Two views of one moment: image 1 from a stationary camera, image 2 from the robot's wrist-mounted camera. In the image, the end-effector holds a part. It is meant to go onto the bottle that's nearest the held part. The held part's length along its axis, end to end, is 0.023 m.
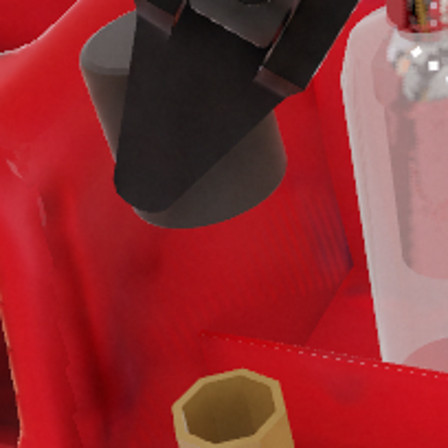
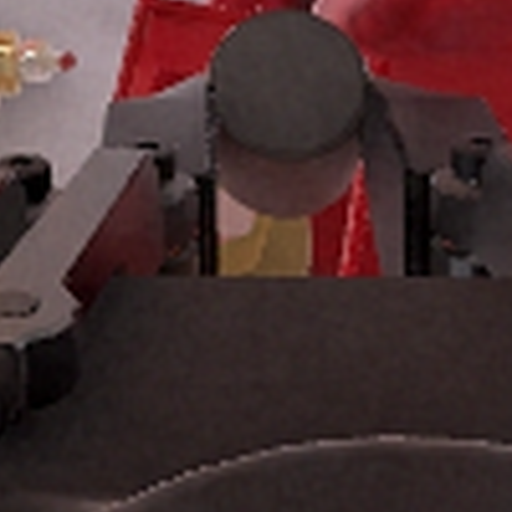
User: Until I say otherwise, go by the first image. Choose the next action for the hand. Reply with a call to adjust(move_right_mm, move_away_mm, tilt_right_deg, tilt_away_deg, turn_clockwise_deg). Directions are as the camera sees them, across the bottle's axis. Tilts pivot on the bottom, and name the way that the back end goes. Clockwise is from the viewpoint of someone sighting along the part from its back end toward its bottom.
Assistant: adjust(-5.1, -8.5, 4, -2, 0)
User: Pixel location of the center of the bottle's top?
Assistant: x=228, y=409
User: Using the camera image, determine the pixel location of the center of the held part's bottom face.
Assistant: x=210, y=185
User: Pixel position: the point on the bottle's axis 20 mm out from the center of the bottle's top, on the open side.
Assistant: x=200, y=302
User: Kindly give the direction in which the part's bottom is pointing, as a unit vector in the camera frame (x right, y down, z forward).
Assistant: [0.25, 0.77, 0.59]
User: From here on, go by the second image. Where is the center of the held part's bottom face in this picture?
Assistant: x=283, y=146
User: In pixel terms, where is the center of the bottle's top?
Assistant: x=216, y=200
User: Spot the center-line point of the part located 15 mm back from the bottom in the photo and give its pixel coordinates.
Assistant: x=286, y=105
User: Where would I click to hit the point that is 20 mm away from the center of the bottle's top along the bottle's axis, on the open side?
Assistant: x=215, y=164
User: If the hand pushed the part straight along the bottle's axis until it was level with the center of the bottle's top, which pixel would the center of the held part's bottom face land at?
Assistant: x=277, y=207
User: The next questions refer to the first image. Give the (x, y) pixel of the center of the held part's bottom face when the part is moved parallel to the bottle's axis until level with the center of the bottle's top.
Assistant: x=252, y=364
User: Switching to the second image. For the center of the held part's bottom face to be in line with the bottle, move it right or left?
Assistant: Left
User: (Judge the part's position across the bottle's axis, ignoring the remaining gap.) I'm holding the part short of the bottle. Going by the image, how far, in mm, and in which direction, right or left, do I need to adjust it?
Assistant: 10 mm, left
